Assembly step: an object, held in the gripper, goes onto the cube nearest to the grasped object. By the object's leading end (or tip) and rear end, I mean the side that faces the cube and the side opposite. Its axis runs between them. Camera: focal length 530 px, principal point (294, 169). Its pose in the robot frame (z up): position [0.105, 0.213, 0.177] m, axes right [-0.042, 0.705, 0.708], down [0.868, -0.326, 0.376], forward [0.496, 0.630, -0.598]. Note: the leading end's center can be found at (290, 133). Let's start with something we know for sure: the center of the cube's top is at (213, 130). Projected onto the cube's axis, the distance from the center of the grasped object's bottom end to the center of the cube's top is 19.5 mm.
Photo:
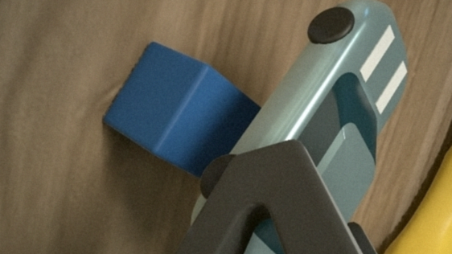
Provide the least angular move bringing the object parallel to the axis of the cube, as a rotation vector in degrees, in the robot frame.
[3, 5, 0]

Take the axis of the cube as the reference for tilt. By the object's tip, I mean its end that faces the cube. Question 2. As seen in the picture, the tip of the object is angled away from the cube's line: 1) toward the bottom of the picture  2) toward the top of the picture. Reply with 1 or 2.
1

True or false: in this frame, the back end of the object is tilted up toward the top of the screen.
True

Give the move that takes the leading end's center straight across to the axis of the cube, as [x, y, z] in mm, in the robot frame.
[3.8, -8.1, 0.0]

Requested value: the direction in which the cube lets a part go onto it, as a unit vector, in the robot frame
[0.00, 0.00, -1.00]

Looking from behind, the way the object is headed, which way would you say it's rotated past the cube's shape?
Clockwise.

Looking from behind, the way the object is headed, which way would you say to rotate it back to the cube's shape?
Counterclockwise.

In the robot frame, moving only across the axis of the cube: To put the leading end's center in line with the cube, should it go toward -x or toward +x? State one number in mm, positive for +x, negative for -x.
+3.8

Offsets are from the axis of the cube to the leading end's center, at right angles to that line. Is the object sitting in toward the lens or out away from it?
out

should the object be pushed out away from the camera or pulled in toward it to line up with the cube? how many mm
pulled in toward the camera, 4.2 mm

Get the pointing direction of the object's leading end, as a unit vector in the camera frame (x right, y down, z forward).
[-0.75, -0.28, 0.60]

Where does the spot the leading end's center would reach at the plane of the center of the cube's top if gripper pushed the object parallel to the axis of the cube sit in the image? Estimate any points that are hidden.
(237, 108)
